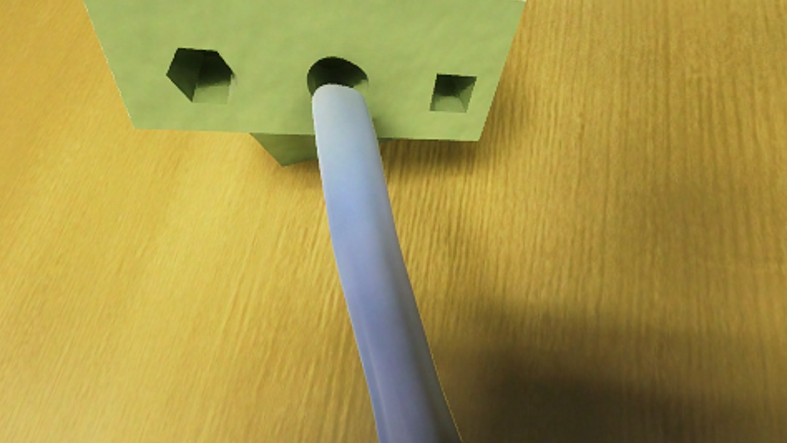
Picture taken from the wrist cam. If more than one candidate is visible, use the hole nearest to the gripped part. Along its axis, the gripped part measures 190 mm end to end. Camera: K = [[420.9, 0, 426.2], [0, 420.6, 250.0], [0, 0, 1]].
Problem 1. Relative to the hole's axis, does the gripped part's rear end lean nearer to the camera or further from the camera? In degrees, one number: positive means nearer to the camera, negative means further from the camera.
-6
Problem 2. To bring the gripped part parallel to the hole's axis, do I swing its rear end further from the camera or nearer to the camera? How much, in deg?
6 degrees nearer
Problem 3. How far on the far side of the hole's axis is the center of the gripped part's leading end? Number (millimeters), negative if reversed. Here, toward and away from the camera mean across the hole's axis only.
-2
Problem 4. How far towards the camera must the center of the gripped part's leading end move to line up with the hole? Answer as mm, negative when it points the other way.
-2
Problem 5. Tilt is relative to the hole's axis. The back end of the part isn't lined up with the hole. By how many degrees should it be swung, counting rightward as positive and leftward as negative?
-4°
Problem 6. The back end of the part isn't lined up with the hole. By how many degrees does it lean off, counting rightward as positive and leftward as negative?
+4°
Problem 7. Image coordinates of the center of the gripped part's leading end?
[336, 101]
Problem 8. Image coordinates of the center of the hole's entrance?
[337, 86]
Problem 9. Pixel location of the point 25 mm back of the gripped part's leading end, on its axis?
[352, 171]
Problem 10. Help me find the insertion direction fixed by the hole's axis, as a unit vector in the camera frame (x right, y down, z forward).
[-0.20, -0.78, 0.60]
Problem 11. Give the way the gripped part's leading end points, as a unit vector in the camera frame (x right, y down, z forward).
[-0.26, -0.83, 0.50]
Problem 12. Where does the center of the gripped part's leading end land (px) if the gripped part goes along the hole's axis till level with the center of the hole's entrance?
[333, 79]
